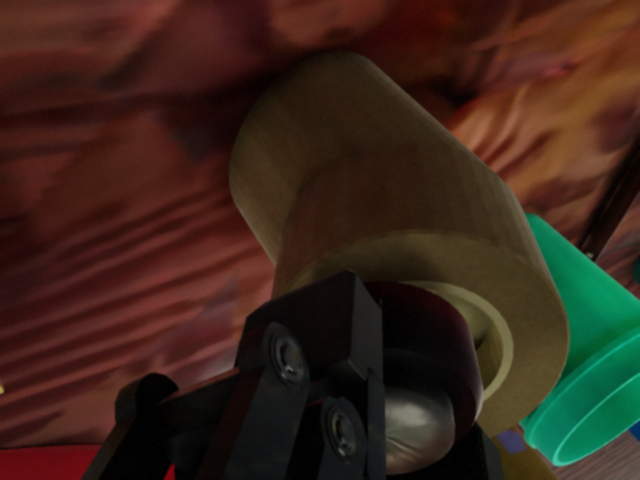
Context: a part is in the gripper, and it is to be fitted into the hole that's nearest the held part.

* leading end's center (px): [383, 345]
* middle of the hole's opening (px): [414, 358]
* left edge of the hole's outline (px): [327, 363]
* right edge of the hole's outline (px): [503, 352]
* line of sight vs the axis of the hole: 44°
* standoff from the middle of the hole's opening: 6.0 mm
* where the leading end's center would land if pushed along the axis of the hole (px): [381, 321]
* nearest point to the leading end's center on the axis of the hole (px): [417, 383]
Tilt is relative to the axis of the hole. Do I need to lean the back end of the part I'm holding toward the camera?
Yes.
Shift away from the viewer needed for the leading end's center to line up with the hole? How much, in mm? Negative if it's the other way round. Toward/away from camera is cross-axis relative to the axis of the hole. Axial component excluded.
9.1
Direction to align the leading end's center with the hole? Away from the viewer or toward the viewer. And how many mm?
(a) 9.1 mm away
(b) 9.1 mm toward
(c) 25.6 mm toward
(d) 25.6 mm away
a
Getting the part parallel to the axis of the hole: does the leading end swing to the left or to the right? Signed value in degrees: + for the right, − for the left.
-4
